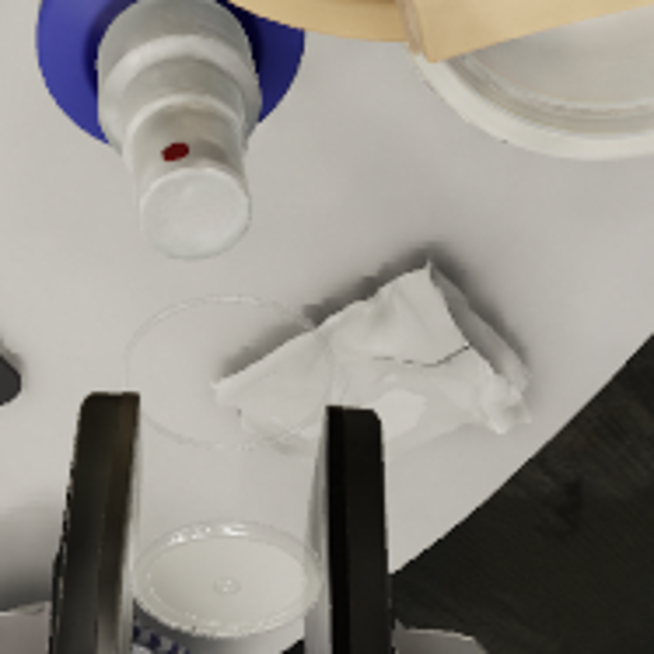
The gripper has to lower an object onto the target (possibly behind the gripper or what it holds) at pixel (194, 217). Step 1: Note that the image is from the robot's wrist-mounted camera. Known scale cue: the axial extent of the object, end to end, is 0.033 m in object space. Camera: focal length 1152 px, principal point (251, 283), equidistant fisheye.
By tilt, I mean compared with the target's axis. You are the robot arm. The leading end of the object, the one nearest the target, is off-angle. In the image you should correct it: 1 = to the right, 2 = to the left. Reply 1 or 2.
2
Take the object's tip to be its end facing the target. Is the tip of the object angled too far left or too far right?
Too far right
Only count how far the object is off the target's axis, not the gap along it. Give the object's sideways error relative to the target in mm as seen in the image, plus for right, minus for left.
+1.6 mm
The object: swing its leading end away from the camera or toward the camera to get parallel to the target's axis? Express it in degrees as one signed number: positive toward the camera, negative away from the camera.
1.7
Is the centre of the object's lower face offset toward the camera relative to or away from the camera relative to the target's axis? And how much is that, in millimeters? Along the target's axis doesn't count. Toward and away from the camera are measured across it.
Away, 0.5 mm
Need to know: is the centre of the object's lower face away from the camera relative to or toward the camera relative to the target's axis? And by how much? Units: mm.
Away, 0.5 mm
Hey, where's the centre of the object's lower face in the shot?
(228, 374)
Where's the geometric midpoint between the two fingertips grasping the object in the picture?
(227, 442)
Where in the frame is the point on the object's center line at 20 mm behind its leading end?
(227, 495)
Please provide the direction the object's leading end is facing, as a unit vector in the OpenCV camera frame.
[-0.01, -0.64, 0.77]
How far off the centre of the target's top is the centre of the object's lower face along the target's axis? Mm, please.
32.9 mm
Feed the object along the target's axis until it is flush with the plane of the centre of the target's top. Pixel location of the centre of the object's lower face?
(205, 218)
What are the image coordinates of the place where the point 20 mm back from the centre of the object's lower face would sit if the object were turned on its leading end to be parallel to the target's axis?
(246, 496)
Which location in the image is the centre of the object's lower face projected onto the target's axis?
(215, 373)
